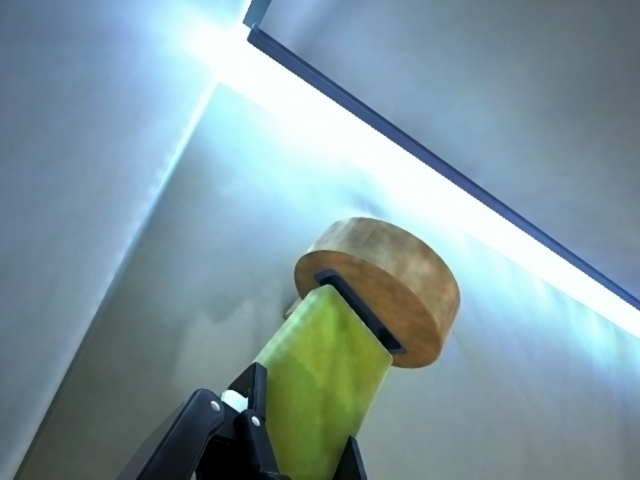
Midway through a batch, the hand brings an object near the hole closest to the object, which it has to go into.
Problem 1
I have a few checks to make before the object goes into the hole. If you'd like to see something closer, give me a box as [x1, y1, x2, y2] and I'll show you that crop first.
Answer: [180, 150, 510, 480]
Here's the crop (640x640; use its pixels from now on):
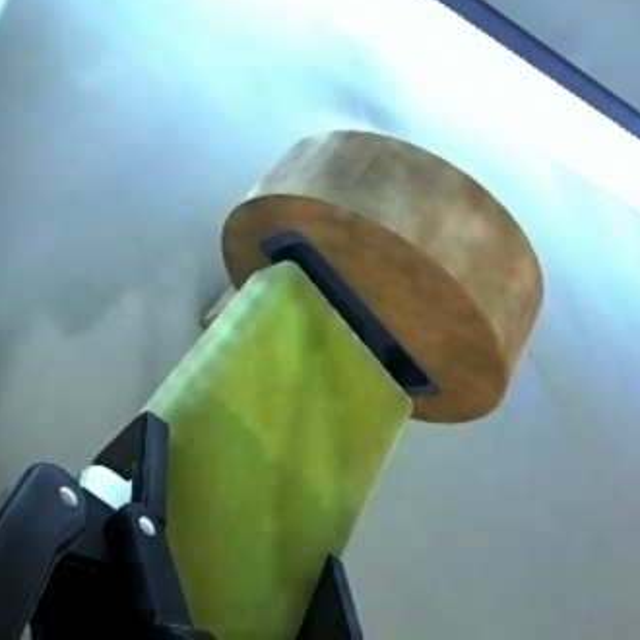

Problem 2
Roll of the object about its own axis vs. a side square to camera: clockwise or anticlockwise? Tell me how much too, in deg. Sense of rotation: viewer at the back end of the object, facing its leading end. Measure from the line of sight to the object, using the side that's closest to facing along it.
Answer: 27 degrees clockwise

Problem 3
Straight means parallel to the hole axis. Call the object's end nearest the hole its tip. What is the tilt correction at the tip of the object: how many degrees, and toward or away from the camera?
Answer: 6° toward the camera

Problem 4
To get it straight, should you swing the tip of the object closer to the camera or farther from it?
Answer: closer

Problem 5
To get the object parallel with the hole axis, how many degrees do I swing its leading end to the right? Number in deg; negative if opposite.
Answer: 1

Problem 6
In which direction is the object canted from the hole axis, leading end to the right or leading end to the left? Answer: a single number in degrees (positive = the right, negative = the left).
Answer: -1
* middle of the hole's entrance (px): [348, 318]
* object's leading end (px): [336, 335]
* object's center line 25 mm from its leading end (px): [299, 392]
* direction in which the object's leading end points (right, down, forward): [0.52, -0.55, 0.65]
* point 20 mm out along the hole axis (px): [319, 363]
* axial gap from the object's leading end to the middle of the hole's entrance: 8 mm
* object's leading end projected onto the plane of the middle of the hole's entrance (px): [347, 317]
